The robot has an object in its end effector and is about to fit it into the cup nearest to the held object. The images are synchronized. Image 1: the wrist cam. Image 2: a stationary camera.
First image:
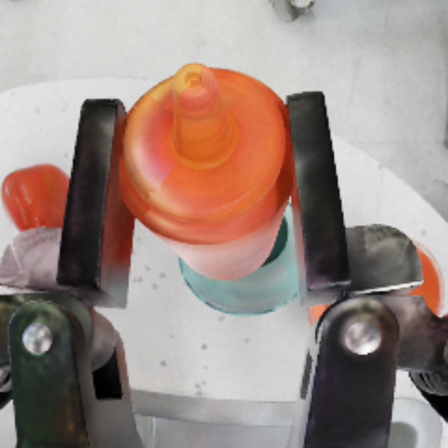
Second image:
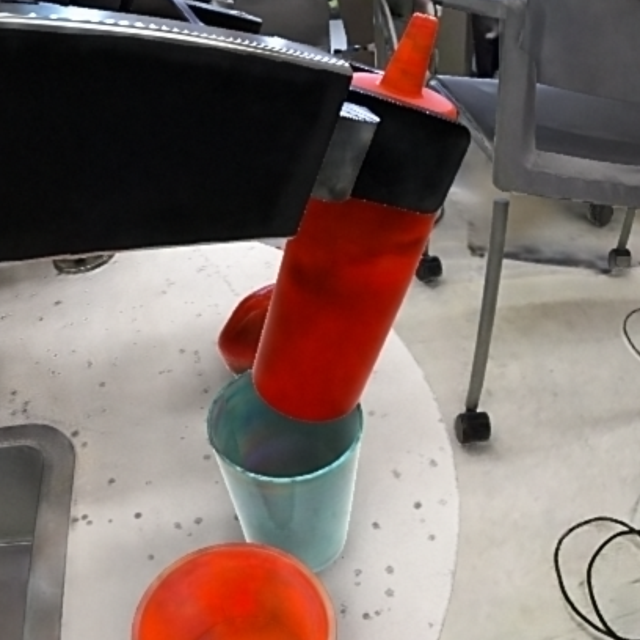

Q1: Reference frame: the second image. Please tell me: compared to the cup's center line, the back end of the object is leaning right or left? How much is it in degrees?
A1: Right, 13 degrees
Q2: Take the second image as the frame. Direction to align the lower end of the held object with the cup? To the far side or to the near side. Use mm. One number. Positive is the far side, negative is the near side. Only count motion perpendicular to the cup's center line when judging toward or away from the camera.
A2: -8.6
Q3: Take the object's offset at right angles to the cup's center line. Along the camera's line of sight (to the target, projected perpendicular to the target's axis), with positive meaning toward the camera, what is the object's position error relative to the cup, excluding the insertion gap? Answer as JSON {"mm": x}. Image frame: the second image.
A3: {"mm": -8.6}
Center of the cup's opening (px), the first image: (246, 254)
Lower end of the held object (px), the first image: (225, 231)
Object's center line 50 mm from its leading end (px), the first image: (221, 210)
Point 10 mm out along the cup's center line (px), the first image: (246, 258)
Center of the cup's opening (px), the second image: (284, 417)
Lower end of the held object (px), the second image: (306, 382)
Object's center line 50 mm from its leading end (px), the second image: (341, 243)
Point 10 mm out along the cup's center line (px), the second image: (282, 393)
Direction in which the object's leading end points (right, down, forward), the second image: [-0.12, 0.74, 0.66]
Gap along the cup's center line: 5.6 mm
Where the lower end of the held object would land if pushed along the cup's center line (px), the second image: (307, 395)
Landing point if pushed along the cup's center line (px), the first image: (226, 230)
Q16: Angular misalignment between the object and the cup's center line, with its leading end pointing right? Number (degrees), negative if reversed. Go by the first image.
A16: -3
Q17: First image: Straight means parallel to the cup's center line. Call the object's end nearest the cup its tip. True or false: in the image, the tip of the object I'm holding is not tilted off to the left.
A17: False
